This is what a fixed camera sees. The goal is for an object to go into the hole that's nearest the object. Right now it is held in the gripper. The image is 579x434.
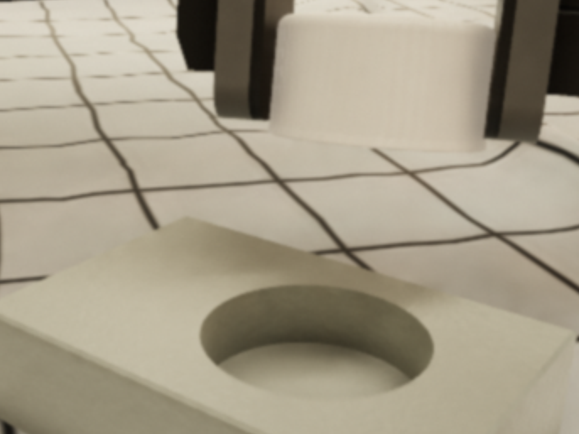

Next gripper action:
Swing the object's top 12 degrees towards the camera, pivoting on its leading end. Shift the object 7 mm left and 17 mm towards the camera. Then slide it straight in.
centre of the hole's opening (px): (315, 335)
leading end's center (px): (374, 140)
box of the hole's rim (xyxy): [200, 285, 433, 399]
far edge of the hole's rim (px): (321, 285)
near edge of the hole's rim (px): (307, 398)
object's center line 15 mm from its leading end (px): (384, 36)
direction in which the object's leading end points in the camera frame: [-0.07, 0.98, 0.17]
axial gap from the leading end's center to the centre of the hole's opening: 24 mm
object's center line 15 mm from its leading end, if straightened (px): (382, 37)
